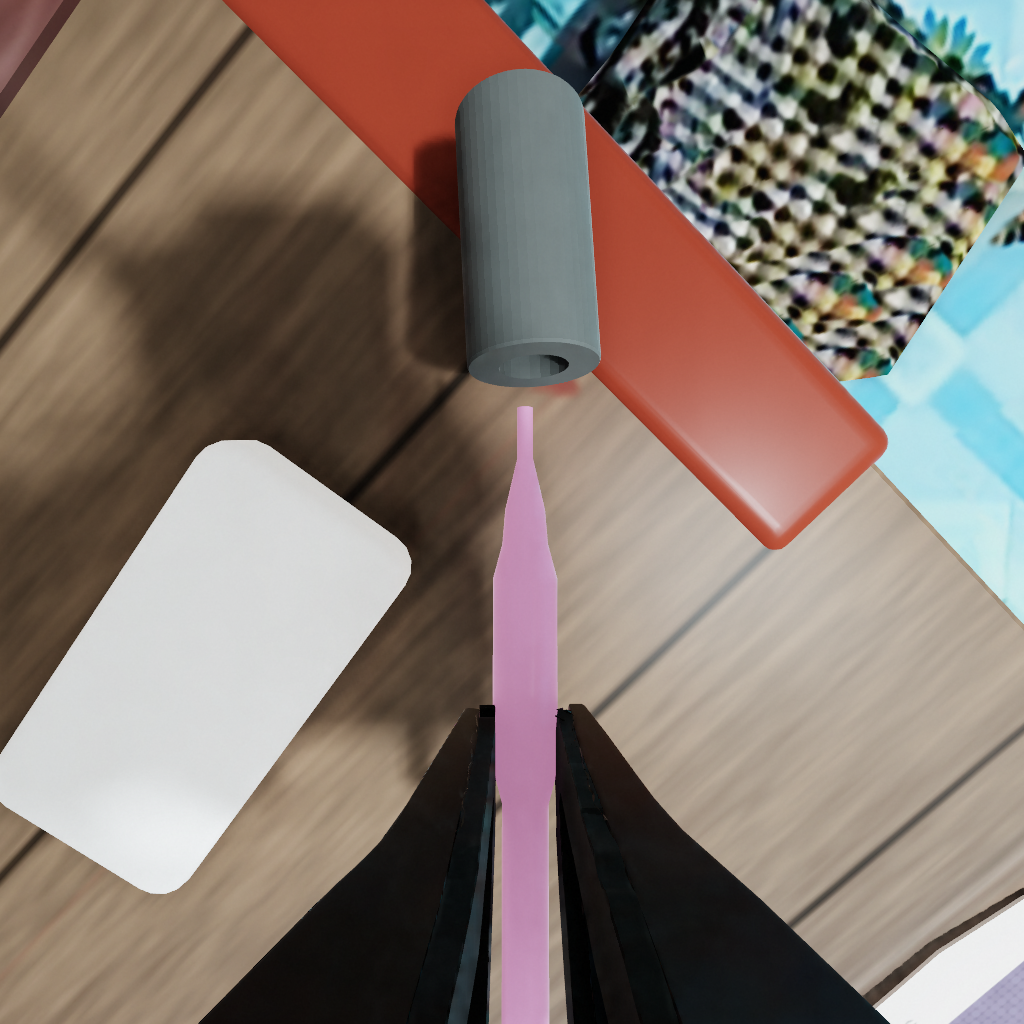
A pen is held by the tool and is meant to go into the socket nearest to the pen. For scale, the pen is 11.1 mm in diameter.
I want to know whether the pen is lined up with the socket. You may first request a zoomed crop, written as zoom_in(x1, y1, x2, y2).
zoom_in(320, 270, 690, 640)
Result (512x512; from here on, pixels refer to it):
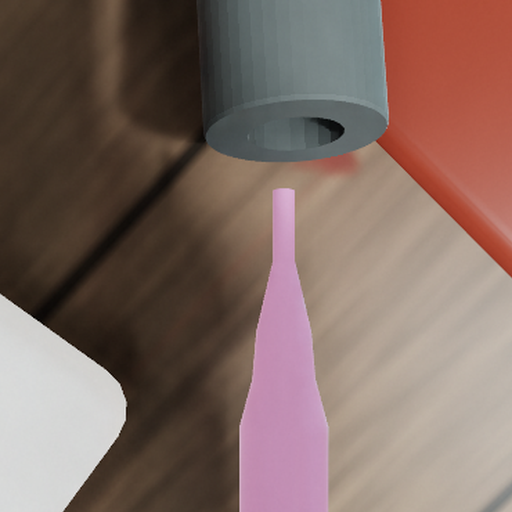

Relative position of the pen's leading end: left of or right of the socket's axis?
Left

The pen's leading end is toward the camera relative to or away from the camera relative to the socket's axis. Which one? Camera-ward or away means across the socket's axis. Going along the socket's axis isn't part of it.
Toward

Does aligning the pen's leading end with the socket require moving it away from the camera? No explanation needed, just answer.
Yes

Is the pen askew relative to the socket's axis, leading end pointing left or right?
Right

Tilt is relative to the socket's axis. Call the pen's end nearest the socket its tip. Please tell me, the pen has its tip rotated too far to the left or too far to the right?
Too far to the right.

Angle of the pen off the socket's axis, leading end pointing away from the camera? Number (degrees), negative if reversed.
-1

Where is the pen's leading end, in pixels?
[283, 191]

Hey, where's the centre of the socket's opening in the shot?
[296, 134]

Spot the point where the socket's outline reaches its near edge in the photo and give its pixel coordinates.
[295, 117]

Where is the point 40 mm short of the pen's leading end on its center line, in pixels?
[284, 507]

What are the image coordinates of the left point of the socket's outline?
[247, 138]

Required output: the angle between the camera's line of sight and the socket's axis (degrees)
71 degrees

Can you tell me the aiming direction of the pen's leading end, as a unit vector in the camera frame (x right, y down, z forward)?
[0.00, -1.00, 0.05]

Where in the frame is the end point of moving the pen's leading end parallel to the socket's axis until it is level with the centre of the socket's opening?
[279, 123]

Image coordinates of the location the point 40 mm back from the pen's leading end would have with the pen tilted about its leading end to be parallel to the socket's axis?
[302, 507]
